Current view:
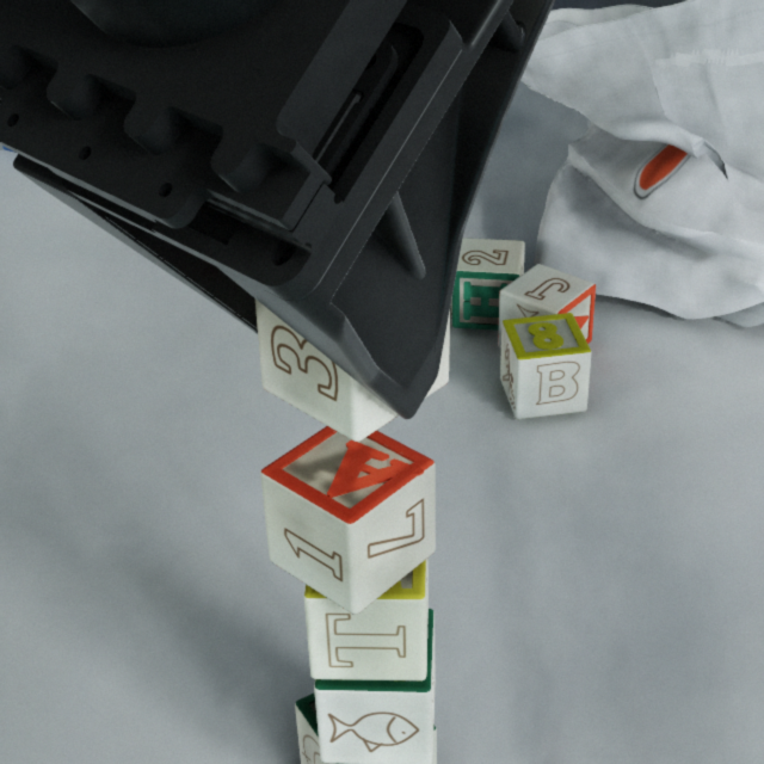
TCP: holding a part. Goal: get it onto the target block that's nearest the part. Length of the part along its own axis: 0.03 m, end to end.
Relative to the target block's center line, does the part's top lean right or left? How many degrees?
Right, 0.7 deg
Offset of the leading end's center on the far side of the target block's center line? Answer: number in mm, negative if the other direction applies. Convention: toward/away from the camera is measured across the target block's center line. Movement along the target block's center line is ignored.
-5
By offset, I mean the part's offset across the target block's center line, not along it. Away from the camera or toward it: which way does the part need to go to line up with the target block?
away
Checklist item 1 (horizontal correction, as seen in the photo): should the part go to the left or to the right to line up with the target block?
Left
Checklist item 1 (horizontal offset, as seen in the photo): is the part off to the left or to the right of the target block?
Right
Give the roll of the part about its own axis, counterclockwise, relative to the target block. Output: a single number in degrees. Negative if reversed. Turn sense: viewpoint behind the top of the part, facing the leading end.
-0.8
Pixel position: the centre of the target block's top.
(348, 464)
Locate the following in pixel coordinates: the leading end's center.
(355, 386)
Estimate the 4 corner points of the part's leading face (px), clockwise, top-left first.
(260, 390), (354, 334), (451, 383), (357, 446)
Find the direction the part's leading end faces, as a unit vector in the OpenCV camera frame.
[0.02, 0.81, 0.58]
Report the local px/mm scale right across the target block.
4.2
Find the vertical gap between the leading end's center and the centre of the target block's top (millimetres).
26 mm
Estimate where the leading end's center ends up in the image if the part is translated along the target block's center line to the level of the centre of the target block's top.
(360, 478)
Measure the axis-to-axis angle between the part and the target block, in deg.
0.7 deg
